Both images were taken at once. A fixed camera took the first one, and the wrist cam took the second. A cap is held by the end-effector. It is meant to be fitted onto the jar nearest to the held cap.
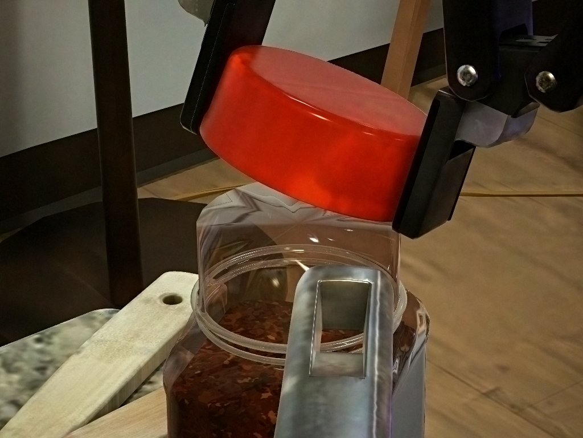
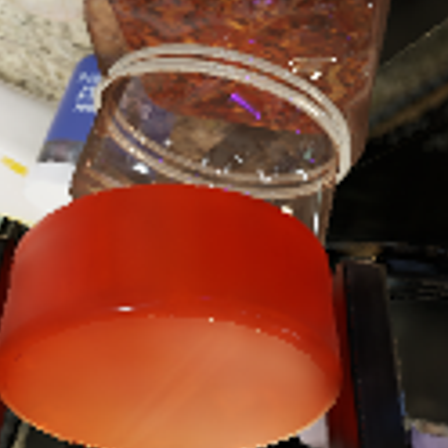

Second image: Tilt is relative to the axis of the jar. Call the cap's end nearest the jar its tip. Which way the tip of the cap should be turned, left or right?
It should be turned to the right.
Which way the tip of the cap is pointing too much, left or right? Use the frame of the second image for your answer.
It points too much to the left.
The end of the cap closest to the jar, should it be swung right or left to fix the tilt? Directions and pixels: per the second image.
It should be swung right.
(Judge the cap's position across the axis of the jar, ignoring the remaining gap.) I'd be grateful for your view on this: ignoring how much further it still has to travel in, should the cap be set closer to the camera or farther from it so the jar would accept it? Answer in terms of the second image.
farther
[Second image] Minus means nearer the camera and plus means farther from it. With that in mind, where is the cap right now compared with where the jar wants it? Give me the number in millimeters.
-4.6 mm
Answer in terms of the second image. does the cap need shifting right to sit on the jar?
yes
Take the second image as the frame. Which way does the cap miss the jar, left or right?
left
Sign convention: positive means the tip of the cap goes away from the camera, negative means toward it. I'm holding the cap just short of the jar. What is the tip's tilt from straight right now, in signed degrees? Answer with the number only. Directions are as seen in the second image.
21
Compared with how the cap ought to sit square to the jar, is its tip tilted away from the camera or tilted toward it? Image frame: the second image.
Away from the camera
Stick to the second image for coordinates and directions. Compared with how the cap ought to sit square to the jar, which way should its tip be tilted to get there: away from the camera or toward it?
Toward it
